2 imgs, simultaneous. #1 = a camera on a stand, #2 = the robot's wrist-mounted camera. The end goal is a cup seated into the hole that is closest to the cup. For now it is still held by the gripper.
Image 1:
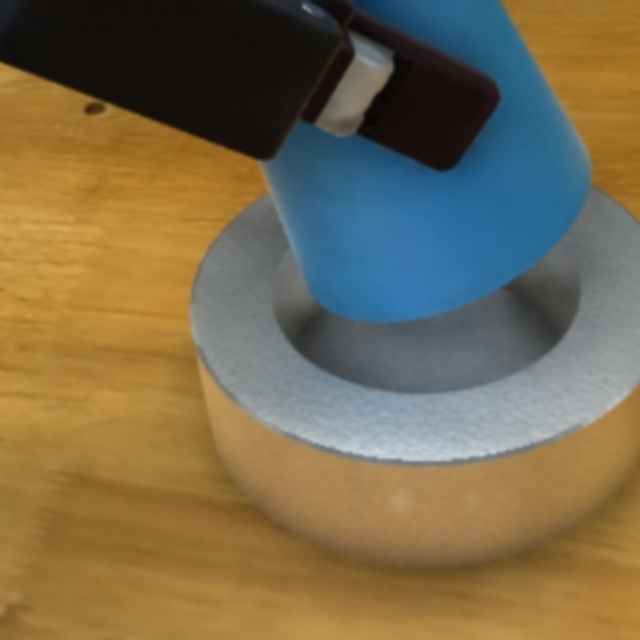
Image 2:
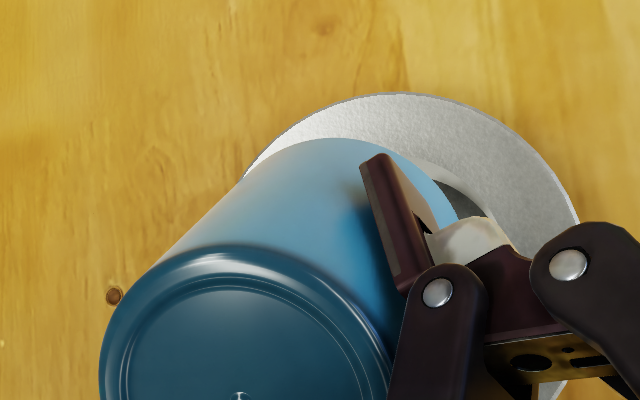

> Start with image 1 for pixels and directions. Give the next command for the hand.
Swing the cup's tail end 21 deg right, pivoting on its leading end. Move the cup 4.6 mm left and 9.2 mm to the near side. Then guide it straight in.
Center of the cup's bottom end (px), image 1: (440, 214)
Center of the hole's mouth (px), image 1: (423, 283)
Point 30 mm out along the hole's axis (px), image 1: (421, 191)
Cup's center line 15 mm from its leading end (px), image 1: (418, 169)
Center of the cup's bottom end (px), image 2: (336, 266)
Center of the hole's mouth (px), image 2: (380, 274)
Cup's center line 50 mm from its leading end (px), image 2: (292, 329)
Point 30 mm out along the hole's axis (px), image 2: (357, 268)
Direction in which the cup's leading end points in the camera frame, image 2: [0.22, -0.18, 0.96]
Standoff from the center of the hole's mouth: 15.3 mm
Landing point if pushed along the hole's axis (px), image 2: (349, 269)
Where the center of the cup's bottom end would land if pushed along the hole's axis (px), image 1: (440, 260)

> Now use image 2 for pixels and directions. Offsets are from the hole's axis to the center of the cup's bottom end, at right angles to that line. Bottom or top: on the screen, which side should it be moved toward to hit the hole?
bottom
